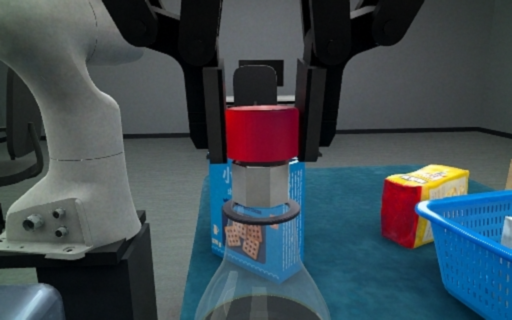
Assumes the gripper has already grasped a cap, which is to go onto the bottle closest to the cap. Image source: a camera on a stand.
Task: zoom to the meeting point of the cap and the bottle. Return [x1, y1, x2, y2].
[200, 100, 310, 210]
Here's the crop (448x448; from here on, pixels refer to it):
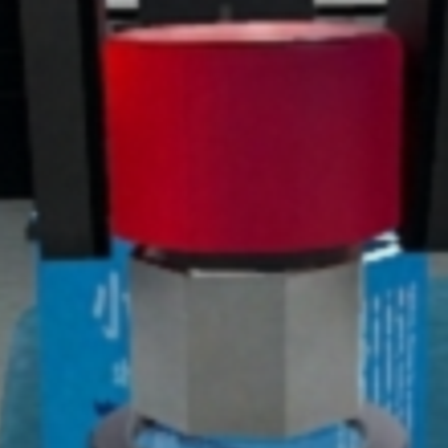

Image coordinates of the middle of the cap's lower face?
(253, 220)

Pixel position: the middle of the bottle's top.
(247, 247)

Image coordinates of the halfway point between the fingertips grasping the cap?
(252, 161)

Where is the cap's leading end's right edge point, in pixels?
(400, 217)

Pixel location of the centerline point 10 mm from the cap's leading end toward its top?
(251, 122)

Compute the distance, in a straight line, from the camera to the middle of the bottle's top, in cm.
14.3 cm

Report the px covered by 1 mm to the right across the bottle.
10.0

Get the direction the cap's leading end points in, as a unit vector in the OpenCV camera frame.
[0.02, 0.98, 0.21]

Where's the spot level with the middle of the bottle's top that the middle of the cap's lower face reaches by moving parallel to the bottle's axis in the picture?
(253, 241)

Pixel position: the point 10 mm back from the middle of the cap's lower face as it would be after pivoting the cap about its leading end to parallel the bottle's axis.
(252, 122)
